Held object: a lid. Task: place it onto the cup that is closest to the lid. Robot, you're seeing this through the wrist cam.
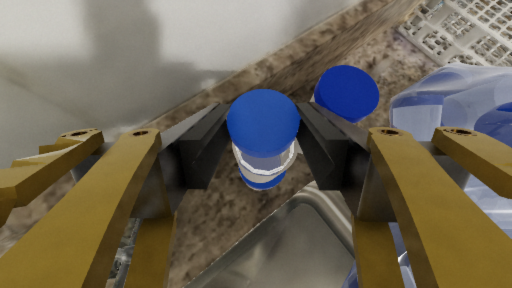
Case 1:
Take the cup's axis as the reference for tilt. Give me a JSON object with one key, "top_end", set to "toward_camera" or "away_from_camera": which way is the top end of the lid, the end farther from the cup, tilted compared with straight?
{"top_end": "away_from_camera"}

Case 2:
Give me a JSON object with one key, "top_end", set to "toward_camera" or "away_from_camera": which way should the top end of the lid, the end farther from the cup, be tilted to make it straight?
{"top_end": "toward_camera"}

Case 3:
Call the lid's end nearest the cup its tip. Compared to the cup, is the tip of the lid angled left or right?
Right.

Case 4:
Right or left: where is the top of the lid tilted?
left

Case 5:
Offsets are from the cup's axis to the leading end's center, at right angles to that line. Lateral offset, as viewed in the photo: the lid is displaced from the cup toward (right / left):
Left

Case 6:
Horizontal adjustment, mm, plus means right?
4.4 mm

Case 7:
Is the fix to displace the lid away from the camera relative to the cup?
No
